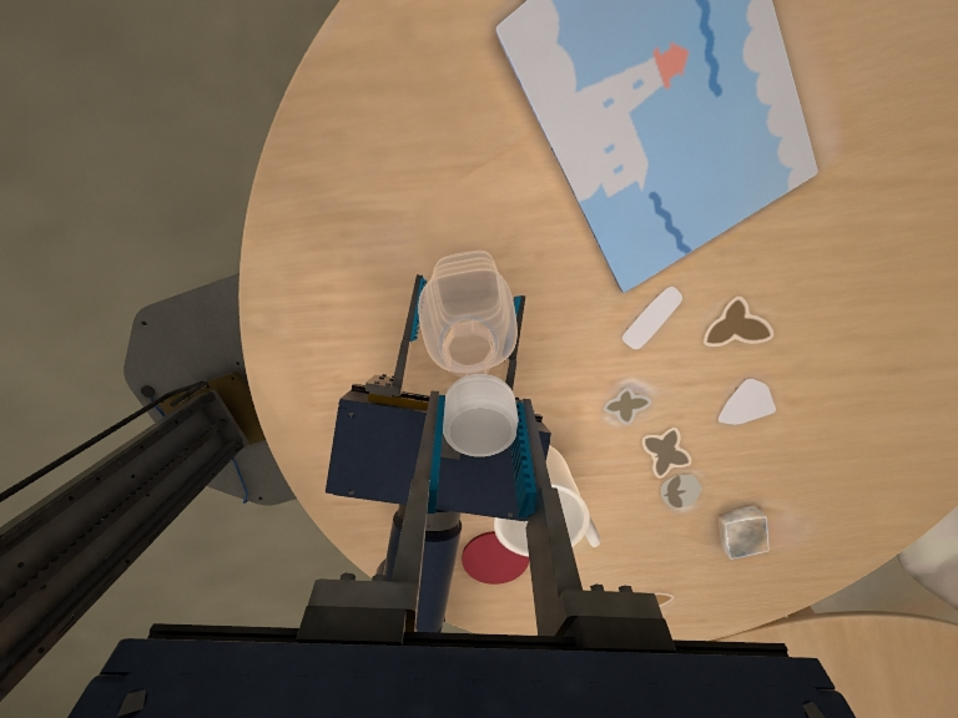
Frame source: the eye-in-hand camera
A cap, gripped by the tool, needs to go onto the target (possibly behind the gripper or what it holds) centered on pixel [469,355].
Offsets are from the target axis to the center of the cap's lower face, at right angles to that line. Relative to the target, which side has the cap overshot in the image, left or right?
Right
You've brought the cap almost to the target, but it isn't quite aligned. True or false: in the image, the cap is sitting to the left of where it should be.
False
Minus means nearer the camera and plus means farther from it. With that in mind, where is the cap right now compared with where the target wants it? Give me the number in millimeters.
+15 mm
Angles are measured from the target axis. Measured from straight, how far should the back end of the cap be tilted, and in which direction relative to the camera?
11.4°, toward the camera
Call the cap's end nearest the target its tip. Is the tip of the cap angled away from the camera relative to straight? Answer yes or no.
no
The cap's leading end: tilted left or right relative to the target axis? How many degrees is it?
right, 0.7°
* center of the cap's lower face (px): [479, 399]
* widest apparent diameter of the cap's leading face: 67 px
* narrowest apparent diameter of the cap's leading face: 53 px
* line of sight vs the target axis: 20.3°
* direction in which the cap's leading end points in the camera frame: [-0.02, -0.53, 0.85]
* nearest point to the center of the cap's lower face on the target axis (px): [469, 371]
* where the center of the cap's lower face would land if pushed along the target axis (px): [478, 382]
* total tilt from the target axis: 11.4°
